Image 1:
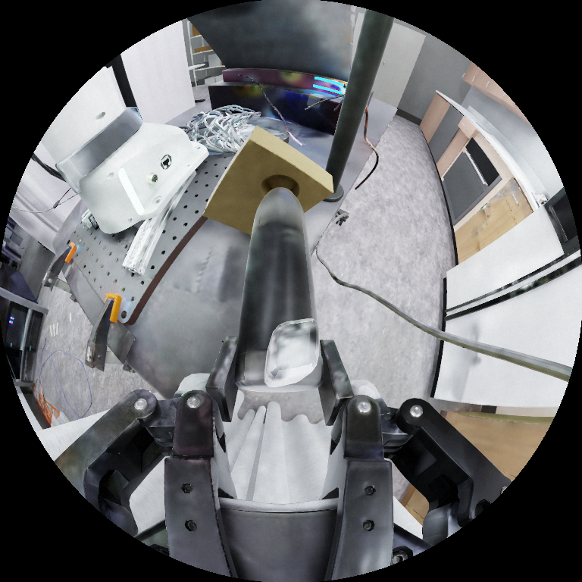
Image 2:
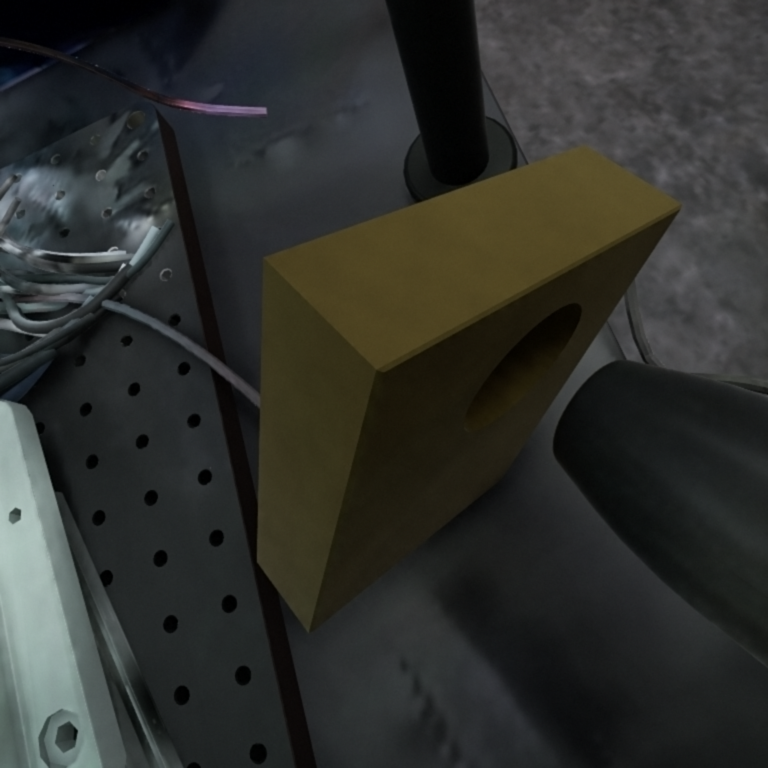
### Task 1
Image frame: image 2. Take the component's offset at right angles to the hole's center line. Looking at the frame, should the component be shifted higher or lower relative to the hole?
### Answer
Lower

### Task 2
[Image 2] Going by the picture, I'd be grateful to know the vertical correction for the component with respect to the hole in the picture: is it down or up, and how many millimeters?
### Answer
Down, 3 mm

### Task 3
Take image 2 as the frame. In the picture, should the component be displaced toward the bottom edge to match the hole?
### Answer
Yes

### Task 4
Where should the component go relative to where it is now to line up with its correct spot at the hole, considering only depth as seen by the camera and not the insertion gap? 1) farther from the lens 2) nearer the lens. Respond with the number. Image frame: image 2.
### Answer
1

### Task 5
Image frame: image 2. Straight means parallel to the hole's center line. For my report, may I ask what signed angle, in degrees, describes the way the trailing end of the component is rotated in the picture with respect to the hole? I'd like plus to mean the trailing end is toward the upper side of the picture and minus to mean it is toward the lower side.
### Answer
+7°

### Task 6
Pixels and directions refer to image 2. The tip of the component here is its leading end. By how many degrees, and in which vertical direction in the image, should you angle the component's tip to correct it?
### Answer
7° up

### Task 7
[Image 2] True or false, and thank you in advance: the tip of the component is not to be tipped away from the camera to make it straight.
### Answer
True

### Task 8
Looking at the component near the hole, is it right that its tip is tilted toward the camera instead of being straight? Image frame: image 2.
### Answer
No

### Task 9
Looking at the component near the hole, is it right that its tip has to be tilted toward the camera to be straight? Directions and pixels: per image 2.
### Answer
Yes
